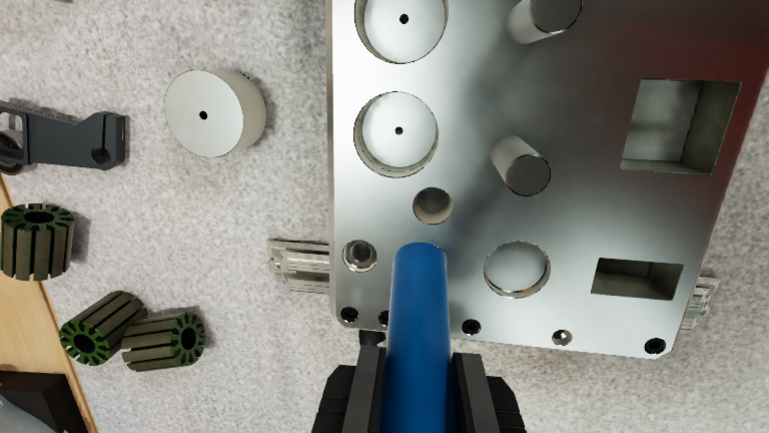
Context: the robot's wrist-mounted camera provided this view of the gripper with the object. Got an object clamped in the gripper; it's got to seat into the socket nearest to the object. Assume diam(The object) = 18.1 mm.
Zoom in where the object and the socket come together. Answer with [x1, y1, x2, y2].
[220, 63, 590, 433]
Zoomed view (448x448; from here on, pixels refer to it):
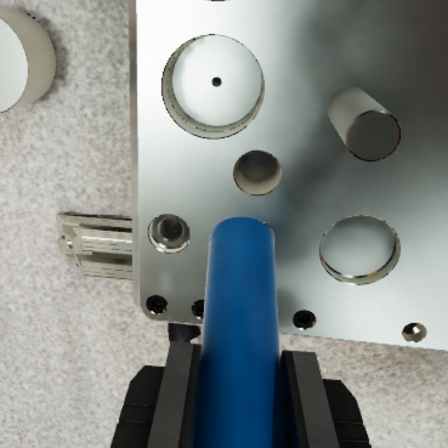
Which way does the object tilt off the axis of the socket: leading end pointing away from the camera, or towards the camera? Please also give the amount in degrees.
21 deg towards
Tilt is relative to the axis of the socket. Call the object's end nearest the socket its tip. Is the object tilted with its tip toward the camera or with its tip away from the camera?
It's tilted 21° with its tip toward the camera.
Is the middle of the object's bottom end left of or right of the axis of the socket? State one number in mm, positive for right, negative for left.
-3.3
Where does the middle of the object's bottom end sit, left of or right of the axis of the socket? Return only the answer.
left
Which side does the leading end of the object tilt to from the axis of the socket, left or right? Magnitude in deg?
4 deg left
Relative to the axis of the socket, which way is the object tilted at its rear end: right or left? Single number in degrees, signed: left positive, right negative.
-4
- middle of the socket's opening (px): [257, 173]
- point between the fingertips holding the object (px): [239, 403]
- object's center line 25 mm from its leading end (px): [240, 312]
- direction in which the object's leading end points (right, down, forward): [0.08, -0.66, 0.75]
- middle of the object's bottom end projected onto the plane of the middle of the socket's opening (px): [249, 172]
